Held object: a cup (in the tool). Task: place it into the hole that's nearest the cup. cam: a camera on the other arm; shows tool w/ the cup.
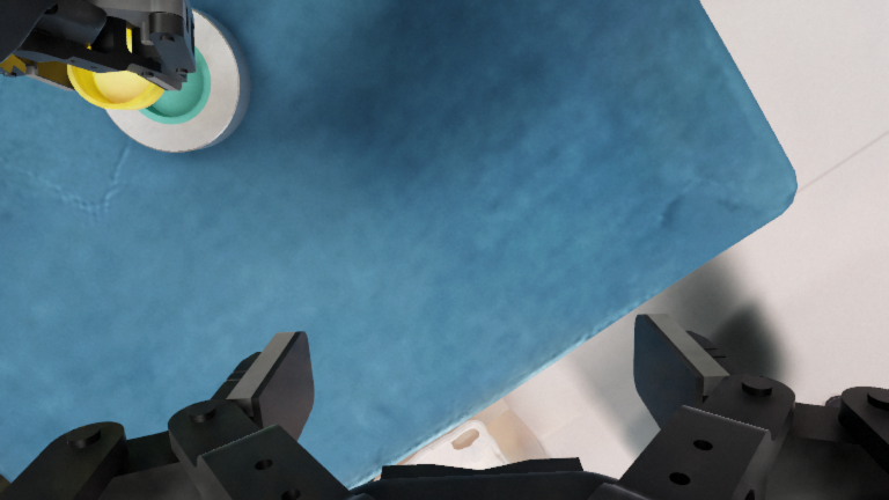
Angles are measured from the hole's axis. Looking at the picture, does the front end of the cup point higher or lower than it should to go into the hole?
lower
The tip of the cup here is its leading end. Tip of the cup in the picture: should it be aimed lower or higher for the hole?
higher
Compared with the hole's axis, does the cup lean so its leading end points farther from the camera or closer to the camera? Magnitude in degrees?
farther, 4°
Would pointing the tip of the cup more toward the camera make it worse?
No
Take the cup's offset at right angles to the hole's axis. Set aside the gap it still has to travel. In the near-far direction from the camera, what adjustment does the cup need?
Move it nearer the camera.
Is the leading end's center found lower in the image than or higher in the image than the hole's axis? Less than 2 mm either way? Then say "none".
none
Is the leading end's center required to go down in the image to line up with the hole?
yes
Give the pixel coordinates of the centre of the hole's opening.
(166, 78)
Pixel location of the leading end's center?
(130, 72)
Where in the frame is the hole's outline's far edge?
(128, 75)
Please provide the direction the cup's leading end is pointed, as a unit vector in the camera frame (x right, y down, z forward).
[-0.07, -0.04, 1.00]
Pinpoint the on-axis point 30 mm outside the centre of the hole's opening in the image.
(139, 76)
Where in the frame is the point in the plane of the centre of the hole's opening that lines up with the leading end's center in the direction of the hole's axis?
(159, 75)
